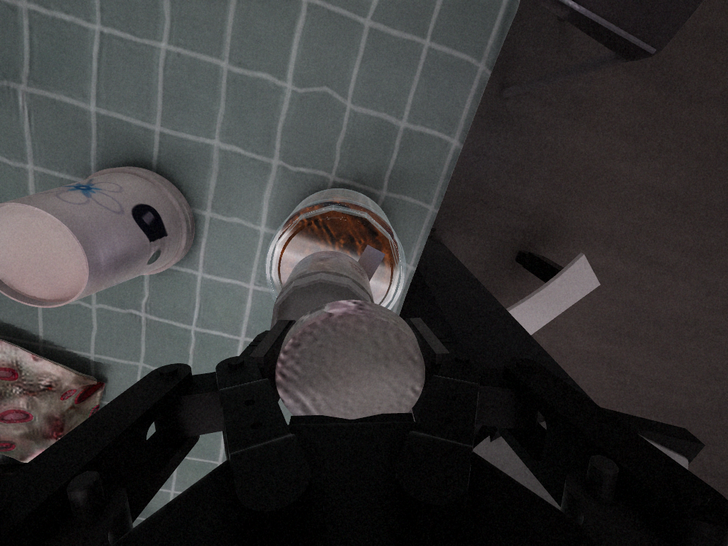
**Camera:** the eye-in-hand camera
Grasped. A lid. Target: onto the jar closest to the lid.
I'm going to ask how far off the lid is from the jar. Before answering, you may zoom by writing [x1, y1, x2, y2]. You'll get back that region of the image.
[250, 230, 510, 490]
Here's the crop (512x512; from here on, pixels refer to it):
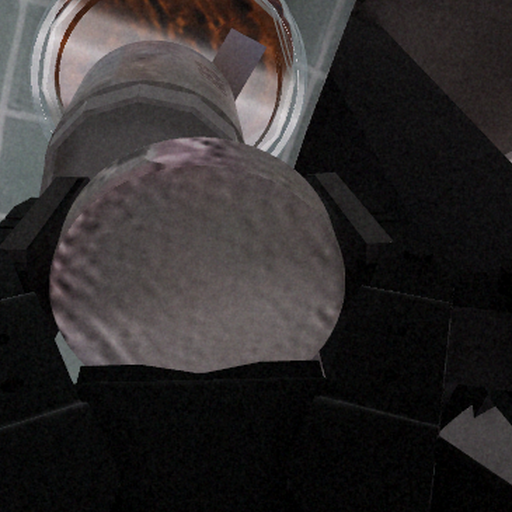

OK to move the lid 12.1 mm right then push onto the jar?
No. That move goes the wrong way. Move the lid 12.1 mm left. Then push it straight on.
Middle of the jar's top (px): [145, 193]
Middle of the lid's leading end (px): [198, 260]
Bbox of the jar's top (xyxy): [40, 97, 248, 279]
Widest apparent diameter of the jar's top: 208 px
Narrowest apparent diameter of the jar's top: 181 px
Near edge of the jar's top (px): [149, 96]
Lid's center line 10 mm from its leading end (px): [198, 293]
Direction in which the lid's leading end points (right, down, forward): [-0.04, -0.37, 0.93]
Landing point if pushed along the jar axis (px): [197, 196]
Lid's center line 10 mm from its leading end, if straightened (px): [198, 292]
